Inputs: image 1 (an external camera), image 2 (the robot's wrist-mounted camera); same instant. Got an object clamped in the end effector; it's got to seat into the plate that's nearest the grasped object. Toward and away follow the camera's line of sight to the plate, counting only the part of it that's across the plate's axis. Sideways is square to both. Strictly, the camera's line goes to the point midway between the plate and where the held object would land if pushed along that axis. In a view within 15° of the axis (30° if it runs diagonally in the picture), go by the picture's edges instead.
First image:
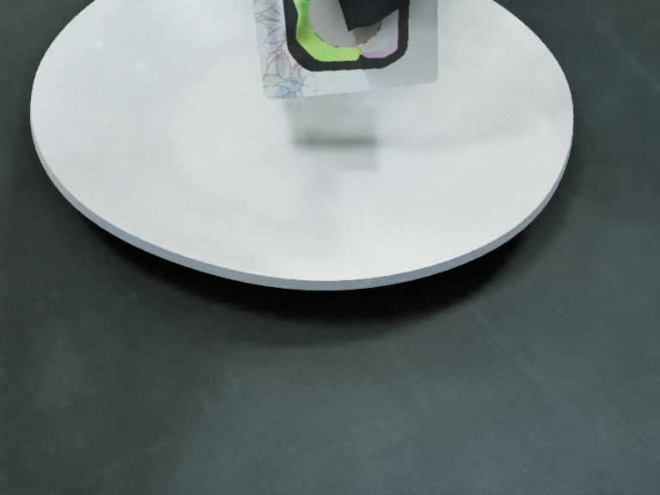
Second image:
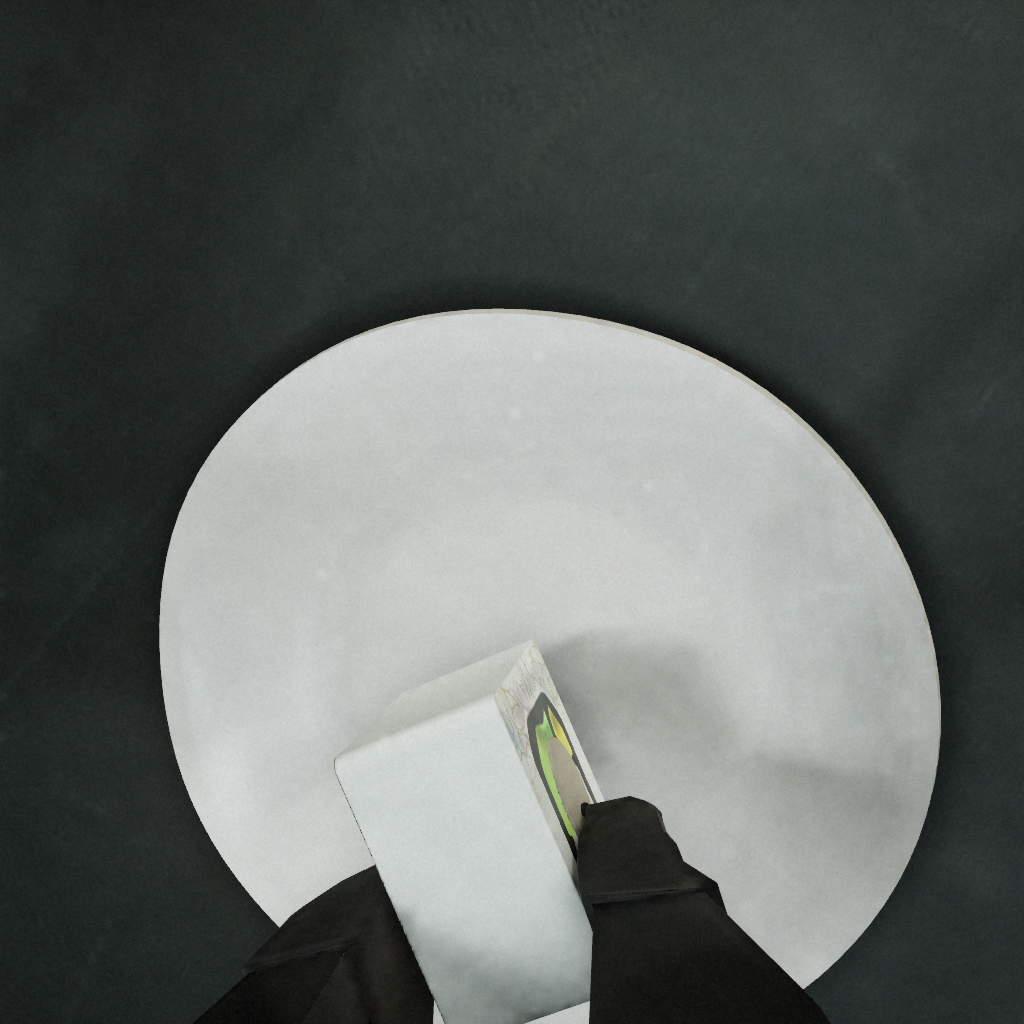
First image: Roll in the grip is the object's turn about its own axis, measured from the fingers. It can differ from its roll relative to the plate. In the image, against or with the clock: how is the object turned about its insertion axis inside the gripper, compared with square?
against the clock

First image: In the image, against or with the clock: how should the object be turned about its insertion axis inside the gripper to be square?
with the clock

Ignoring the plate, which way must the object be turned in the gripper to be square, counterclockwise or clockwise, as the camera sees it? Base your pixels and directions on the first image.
It must be turned clockwise in the gripper.

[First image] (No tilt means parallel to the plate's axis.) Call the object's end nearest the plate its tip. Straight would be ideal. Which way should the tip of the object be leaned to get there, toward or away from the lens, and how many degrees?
Away from the lens, 8°

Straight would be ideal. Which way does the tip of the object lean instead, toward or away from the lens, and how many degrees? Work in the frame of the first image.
Toward the lens, 8°

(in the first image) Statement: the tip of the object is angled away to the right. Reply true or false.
true

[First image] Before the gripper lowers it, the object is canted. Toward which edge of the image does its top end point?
Left

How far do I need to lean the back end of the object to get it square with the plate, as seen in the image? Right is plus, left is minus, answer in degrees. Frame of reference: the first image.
8°

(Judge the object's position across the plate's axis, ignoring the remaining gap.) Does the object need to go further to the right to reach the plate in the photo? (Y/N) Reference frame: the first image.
N

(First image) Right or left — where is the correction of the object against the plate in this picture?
Left
